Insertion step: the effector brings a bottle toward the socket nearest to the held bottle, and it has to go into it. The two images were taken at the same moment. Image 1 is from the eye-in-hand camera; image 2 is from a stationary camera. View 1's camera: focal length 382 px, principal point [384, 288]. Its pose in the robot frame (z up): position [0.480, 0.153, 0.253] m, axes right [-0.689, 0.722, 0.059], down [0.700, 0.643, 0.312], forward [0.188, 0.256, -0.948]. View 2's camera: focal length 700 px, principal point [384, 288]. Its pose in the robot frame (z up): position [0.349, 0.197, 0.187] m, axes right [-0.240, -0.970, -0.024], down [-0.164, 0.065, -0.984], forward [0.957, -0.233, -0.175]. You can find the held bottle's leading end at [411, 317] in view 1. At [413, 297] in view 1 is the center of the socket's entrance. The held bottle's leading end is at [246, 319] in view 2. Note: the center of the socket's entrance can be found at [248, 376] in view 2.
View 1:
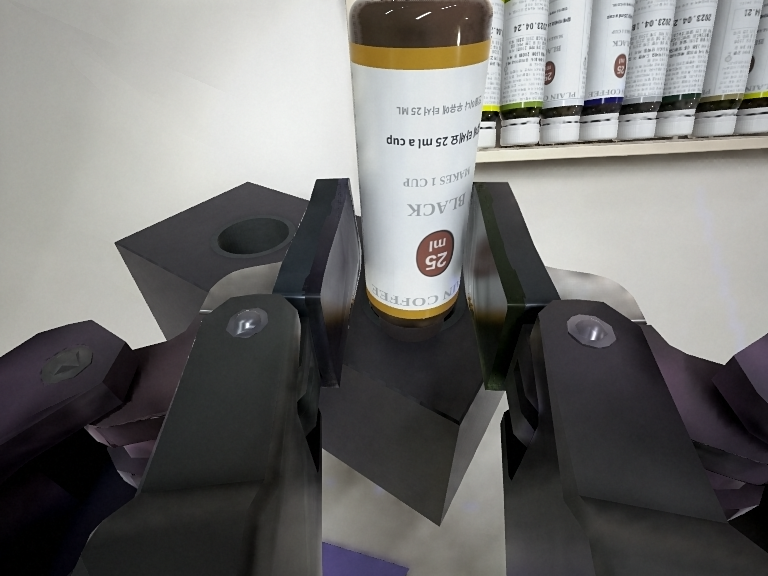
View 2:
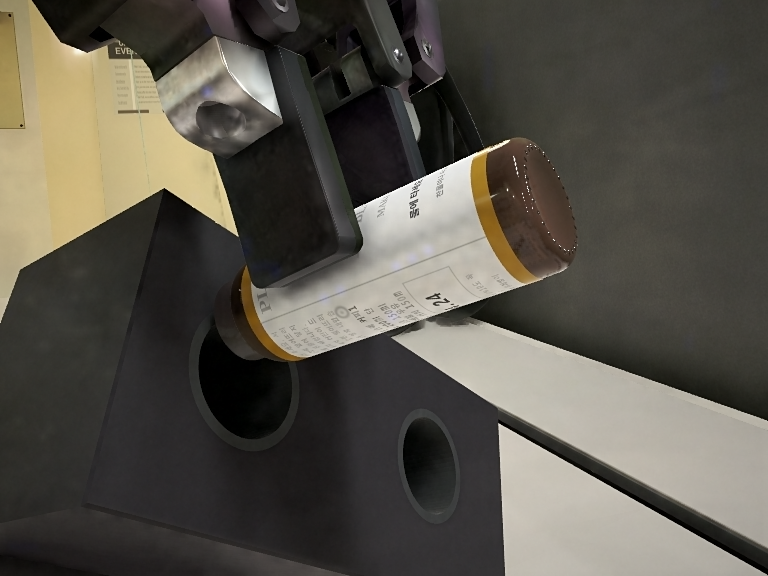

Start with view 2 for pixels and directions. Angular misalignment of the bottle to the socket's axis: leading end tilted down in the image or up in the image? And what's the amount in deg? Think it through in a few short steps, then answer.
Leading end at [246, 319]
50 mm back along its center line: [439, 243]
If it were straight, that would be at [439, 247]
The difference has a component of 4.1 px up in the image
At about 5.55 px/mm, that's 4.1 / 5.55 = 0.7 mm
Its rear end leans asin(0.7 / 50) = 1° that way, so its leading end points down in the image
Final answer: down, 1 degree
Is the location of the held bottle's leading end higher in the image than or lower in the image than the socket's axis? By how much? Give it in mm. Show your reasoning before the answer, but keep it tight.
Leading end at [246, 319], socket at [248, 376]
Gap along the axis ≈ 2.7 mm
Pushed straight in, it lands at [237, 323]
Its miss has a component of 53.8 px up in the image
Scale that way ≈ 4.59 px/mm
Offset = 53.8 / 4.59 = 11.7 mm
Final answer: higher, 11.7 mm
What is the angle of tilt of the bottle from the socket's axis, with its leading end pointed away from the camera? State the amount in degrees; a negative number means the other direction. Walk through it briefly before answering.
If it were straight, the bottle would be seen about 47° from end-on
It's seen about 47° from end-on
Its rear end leans 47 - 47 = 0°
Final answer: 0
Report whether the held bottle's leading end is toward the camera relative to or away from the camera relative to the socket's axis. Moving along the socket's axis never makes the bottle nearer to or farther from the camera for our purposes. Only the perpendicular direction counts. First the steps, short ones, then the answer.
View 2: leading end at [246, 319], socket at [248, 376]
View 1: leading end at [411, 317], socket at [413, 297]
Let g be the gap along the axis, d the offset away from view 2's camera, and s the offset downward in view 2
s ≈ -11.7 mm
In view 2 it looks 2.9 mm out along the axis: 0.71 g + 0.7 d + 0.04 s = 2.9
In view 1 it looks -0.3 mm across the axis (right is positive): -0.99 d - 0.15 s = -0.3
Solving: g = 2.7 mm, d = 2.1 mm
Final answer: away
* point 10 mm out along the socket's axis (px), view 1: [414, 271]
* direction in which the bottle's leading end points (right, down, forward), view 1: [0.03, 0.77, 0.64]
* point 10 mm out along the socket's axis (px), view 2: [281, 365]
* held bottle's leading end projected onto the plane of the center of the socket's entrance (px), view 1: [410, 324]
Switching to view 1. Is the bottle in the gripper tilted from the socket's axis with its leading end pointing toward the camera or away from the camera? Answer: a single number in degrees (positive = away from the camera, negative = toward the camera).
+1
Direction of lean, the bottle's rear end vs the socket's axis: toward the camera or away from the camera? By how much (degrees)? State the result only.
toward, 1 degree
